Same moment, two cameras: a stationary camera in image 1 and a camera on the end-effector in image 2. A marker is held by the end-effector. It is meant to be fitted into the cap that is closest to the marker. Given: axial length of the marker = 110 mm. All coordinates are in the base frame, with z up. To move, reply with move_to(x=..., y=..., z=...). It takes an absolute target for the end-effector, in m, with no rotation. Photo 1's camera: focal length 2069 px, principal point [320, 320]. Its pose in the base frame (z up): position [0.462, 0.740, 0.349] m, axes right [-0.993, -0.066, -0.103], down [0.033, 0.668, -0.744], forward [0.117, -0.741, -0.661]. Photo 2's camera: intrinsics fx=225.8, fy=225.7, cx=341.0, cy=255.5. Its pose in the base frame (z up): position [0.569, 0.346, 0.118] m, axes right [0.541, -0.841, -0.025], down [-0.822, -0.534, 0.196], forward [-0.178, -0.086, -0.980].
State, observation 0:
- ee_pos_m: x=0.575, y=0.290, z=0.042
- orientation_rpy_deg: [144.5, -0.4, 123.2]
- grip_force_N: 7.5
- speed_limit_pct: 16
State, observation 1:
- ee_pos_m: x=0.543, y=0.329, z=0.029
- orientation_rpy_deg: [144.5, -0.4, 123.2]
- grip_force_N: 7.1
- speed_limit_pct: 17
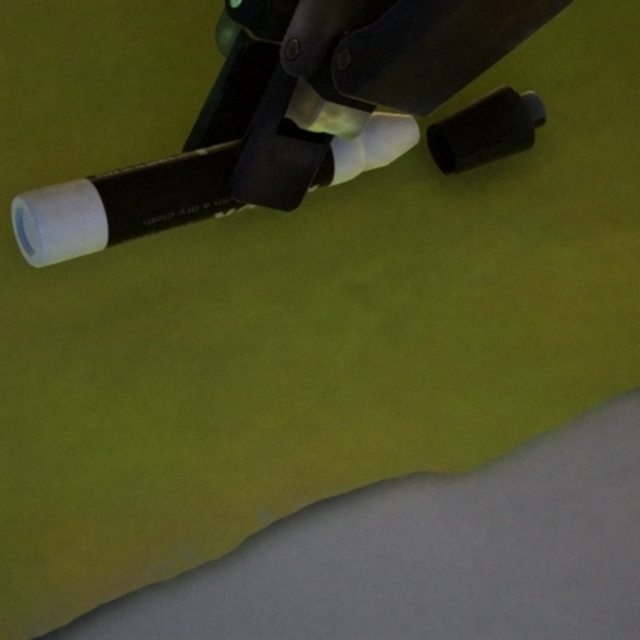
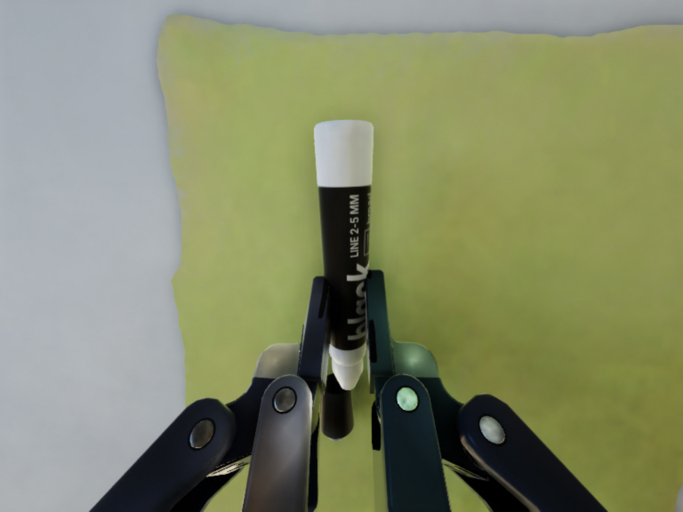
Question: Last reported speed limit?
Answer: 17%
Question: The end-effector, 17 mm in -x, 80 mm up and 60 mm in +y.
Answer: move_to(x=0.526, y=0.389, z=0.109)
